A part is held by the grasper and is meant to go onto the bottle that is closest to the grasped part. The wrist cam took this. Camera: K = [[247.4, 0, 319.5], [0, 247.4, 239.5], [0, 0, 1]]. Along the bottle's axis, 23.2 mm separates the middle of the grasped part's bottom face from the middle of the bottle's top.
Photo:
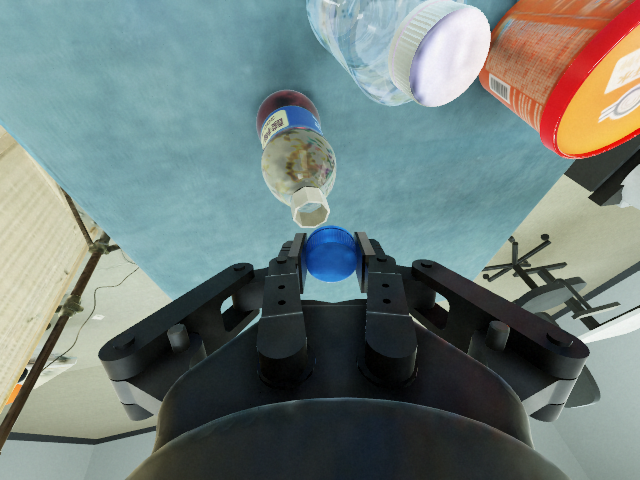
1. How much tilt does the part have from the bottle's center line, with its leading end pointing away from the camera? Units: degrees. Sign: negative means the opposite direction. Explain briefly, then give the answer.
If it were straight, the part would be seen about 52° from end-on
It's seen about 33° from end-on
Its back end leans 52 - 33 = 19° towards the camera, so its leading end points away from the camera
Final answer: 19
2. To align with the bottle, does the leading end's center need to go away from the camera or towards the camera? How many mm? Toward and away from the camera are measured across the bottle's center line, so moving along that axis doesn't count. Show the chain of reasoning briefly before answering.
Leading end at (330, 246), bottle at (311, 215)
Gap along the axis ≈ 23.2 mm
Pushed straight on, it lands at (323, 221)
Its miss has a component of 8.8 px away from the camera
Scale that way ≈ 1.06 px/mm
Offset = 8.8 / 1.06 = 8.3 mm
Final answer: 8.3 mm towards
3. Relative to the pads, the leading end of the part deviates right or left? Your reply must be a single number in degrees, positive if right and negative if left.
-1
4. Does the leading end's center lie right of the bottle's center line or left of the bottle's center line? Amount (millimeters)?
6.5 mm right
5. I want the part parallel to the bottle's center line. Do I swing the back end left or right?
right
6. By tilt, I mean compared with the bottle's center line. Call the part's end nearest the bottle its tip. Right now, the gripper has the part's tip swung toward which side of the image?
Right
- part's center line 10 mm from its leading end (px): (331, 255)
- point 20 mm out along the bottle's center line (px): (317, 237)
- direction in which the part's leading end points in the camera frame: [0.01, -0.53, 0.85]
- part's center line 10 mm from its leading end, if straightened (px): (334, 259)
